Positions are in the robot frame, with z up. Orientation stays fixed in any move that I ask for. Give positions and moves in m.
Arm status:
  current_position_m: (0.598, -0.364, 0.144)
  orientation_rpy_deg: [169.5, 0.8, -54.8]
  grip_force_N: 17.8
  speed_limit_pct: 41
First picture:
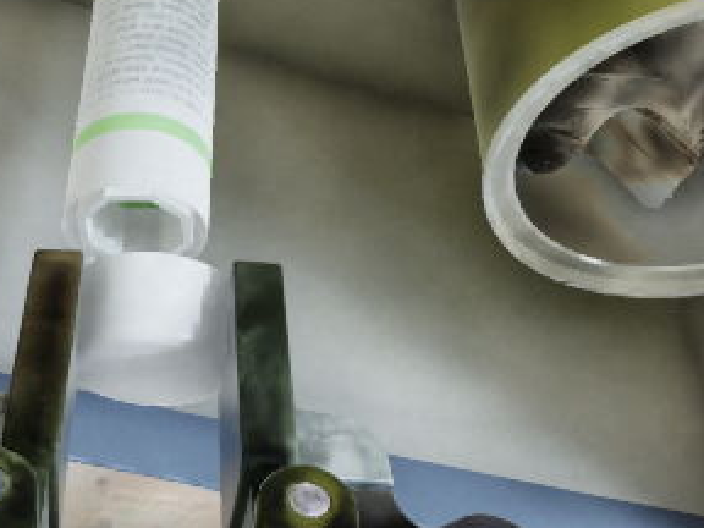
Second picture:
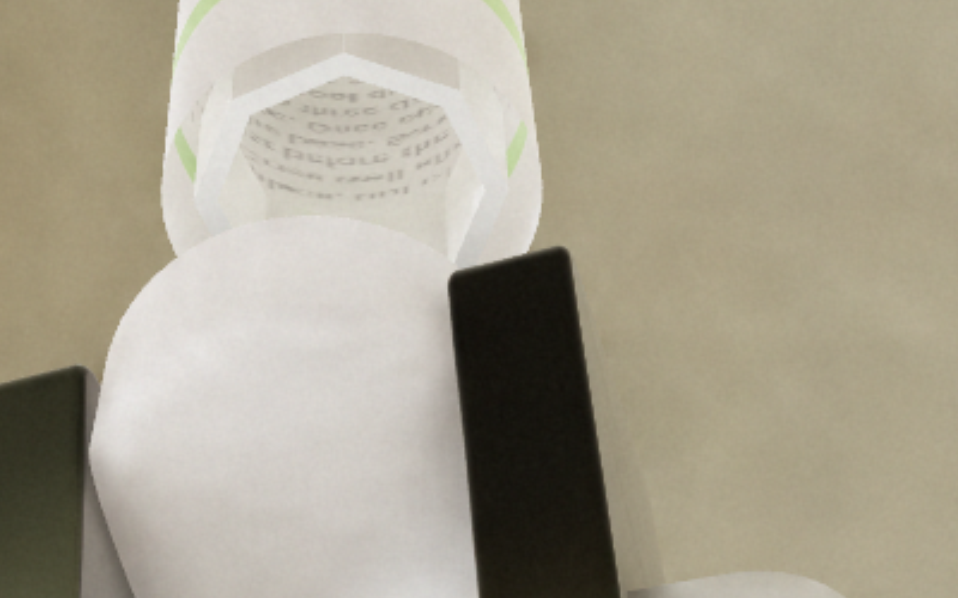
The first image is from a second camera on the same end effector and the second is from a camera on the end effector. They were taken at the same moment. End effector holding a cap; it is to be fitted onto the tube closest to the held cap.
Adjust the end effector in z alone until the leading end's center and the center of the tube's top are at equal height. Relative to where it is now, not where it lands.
(0.000, 0.000, -0.015)
